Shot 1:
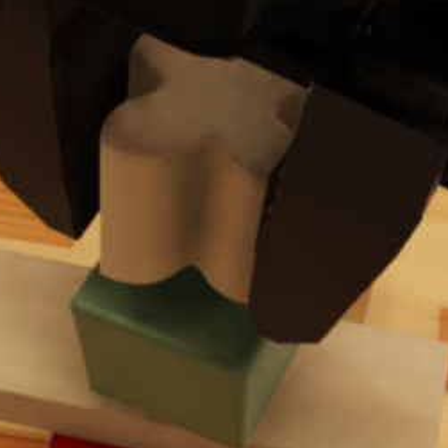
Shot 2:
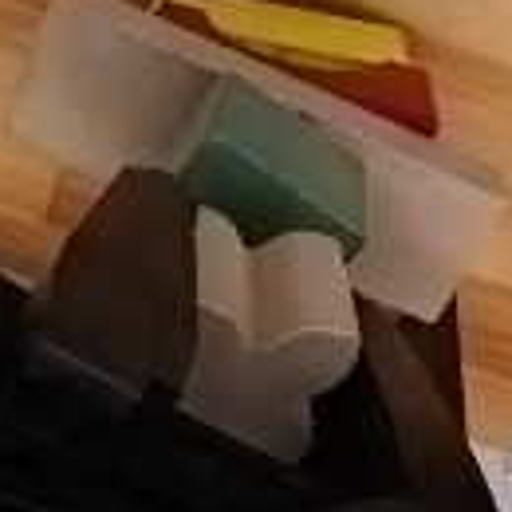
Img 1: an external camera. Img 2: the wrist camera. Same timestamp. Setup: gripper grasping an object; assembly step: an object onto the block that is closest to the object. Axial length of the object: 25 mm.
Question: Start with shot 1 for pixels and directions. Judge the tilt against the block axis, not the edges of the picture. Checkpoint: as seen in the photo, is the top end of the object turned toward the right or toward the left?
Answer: right
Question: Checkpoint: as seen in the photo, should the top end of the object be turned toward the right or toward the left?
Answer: left
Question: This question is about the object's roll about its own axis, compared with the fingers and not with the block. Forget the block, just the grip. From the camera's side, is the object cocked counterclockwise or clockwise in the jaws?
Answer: counterclockwise
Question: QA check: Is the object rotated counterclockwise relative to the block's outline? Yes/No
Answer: Yes
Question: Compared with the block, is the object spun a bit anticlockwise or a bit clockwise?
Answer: anticlockwise
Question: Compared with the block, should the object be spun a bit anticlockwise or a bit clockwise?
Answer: clockwise
